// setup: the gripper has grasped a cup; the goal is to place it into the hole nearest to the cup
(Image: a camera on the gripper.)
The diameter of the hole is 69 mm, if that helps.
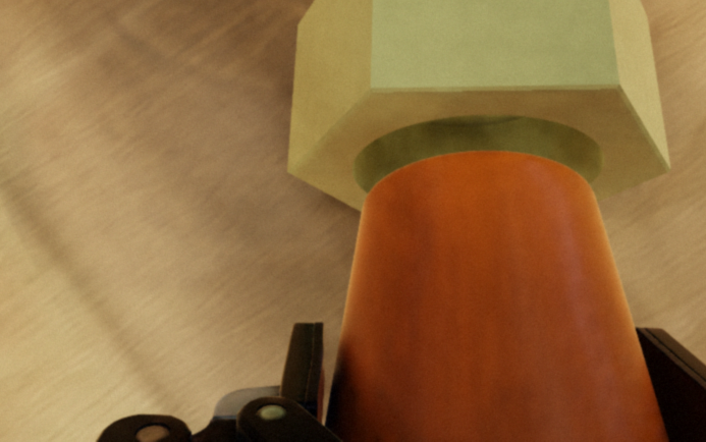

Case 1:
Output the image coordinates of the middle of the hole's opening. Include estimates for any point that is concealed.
[474, 173]
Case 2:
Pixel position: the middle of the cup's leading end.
[474, 198]
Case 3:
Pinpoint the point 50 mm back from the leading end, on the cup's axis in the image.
[485, 402]
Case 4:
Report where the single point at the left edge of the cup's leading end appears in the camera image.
[369, 203]
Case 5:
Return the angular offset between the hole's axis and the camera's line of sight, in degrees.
66.6°
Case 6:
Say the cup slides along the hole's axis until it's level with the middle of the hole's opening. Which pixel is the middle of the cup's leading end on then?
[472, 149]
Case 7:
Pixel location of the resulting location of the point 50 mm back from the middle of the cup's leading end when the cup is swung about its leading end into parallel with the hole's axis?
[482, 404]
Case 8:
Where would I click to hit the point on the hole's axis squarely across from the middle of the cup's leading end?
[475, 219]
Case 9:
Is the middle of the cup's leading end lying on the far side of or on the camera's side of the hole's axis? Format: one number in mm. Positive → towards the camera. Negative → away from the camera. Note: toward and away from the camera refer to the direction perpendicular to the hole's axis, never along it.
15.7
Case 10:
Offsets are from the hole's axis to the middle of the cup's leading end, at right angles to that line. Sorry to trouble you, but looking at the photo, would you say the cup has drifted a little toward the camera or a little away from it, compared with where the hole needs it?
toward
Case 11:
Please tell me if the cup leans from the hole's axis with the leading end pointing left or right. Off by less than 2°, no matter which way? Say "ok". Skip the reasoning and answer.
ok
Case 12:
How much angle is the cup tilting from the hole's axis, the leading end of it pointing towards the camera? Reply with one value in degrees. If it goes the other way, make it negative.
-3.8
